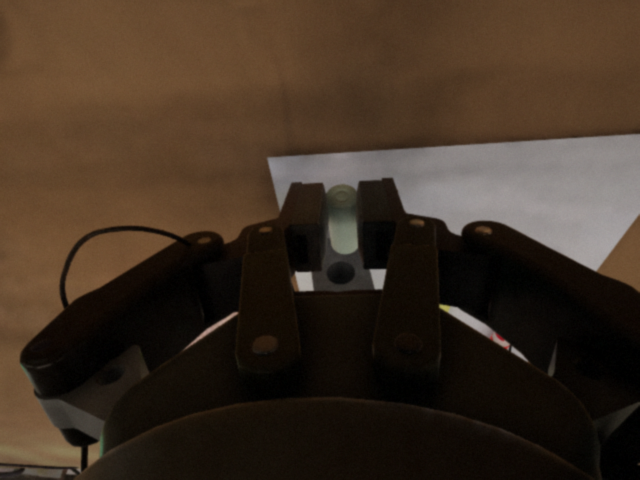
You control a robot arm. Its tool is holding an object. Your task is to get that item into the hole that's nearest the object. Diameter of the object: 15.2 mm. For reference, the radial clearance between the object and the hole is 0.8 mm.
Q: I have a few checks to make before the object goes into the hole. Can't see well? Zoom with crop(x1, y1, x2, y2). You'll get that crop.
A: crop(270, 180, 440, 350)
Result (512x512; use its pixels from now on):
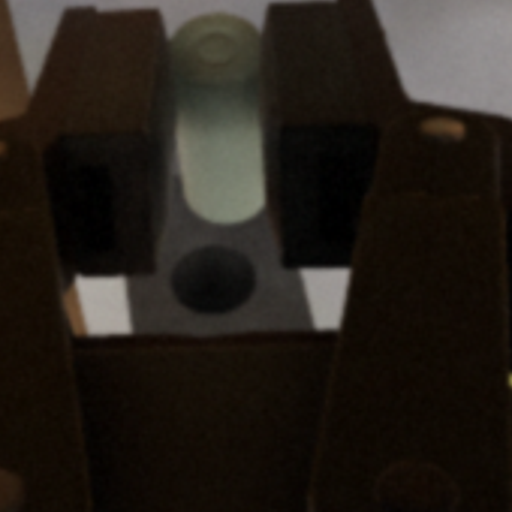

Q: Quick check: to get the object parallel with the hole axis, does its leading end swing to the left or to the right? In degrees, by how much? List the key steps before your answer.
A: Leading end at (227, 188)
30 mm back along its center line: (218, 83)
If it were straight, that would be at (219, 63)
The difference has a component of 2.3 px to the left
At about 6.39 px/mm, that's 2.3 / 6.39 = 0.4 mm
Its tail end leans asin(0.4 / 30) = 1° that way, so its leading end points to the right
=> Left, 1°

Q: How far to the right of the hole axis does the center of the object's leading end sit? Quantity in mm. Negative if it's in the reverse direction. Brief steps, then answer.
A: Leading end at (227, 188), hole at (213, 279)
Gap along the axis ≈ 26.3 mm
Pushed straight in, it lands at (232, 276)
Its miss has a component of 19.2 px to the right
Scale that way ≈ 5.14 px/mm
Offset = 19.2 / 5.14 = 3.7 mm
=> 3.7

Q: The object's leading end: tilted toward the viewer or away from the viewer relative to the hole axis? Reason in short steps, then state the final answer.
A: If it were straight, the object would be seen about 41° from end-on
It's seen about 33° from end-on
Its tail end leans 41 - 33 = 8° toward the viewer, so its leading end points away from the viewer
=> Away

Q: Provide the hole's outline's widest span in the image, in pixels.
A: 86 px

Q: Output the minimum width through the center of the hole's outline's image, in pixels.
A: 69 px

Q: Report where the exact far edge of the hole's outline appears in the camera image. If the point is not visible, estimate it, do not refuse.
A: (211, 245)

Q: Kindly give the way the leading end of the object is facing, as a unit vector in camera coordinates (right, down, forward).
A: [0.10, 0.55, 0.83]

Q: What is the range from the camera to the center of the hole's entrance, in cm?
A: 22.3 cm

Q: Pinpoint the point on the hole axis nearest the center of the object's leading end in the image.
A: (206, 190)

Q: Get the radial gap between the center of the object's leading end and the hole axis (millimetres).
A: 3.7 mm
